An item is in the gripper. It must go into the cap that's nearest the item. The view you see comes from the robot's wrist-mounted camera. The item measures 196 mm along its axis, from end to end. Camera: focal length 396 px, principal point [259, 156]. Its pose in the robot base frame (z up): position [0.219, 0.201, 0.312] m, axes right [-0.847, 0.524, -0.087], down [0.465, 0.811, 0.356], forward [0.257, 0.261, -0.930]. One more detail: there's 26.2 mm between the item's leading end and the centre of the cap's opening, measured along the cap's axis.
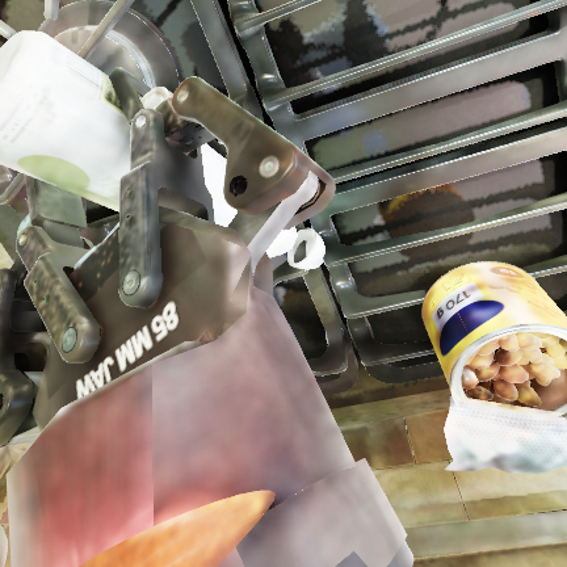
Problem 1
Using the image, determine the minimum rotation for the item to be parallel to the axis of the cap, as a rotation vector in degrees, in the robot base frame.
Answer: [16, 7, 7]
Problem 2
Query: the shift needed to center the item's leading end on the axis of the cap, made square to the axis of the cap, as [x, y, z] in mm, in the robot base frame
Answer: [5.3, -1.2, -10.7]
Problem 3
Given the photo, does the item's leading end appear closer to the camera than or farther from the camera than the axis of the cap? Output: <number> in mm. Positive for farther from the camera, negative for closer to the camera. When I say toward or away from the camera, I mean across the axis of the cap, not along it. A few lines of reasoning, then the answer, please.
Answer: Leading end at [281, 236], cap at [300, 246]
Gap along the axis ≈ 26.2 mm
Pushed straight in, it lands at [307, 252]
Its miss has a component of 9.6 px closer to the camera
Scale that way ≈ 0.81 px/mm
Offset = 9.6 / 0.81 = 11.9 mm
=> -11.9
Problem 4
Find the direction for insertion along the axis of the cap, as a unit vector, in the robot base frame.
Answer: [-0.28, 0.93, -0.25]
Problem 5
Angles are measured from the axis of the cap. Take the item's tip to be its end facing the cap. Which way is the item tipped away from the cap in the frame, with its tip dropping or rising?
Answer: rising
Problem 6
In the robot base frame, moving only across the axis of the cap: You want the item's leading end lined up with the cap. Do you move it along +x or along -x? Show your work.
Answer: Move down in the image ≈ -1.3 mm, along [0.80, 0.37, 0.47]
Move farther from the camera ≈ 11.9 mm, along [0.53, -0.06, -0.85]
x: -1.3 × 0.8 + 11.9 × 0.53 = 5.3 mm
=> +x
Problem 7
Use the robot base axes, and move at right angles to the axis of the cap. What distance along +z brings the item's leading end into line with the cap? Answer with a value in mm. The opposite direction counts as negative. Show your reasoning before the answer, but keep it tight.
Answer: Move down in the image ≈ -1.3 mm, along [0.80, 0.37, 0.47]
Move farther from the camera ≈ 11.9 mm, along [0.53, -0.06, -0.85]
z: -1.3 × 0.47 + 11.9 × -0.85 = -10.7 mm
=> -10.7
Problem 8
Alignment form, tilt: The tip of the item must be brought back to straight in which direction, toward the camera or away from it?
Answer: The tip must be brought back 19° toward the camera.
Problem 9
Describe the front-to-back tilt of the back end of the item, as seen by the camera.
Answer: Leaning toward the camera
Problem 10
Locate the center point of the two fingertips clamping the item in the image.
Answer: [89, 121]
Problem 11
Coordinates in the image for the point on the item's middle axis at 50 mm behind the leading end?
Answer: [237, 213]
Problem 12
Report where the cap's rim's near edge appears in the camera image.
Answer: [309, 252]
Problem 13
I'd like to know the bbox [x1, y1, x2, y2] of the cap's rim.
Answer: [287, 229, 313, 263]
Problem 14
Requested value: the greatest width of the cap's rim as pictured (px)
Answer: 36 px
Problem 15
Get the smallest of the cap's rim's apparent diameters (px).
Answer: 21 px
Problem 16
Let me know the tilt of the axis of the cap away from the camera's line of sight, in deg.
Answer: 55°
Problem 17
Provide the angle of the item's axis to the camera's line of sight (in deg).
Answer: 39°
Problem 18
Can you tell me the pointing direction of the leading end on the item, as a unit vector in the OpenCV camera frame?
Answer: [0.60, 0.43, 0.68]
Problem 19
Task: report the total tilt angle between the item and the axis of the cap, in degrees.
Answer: 19°
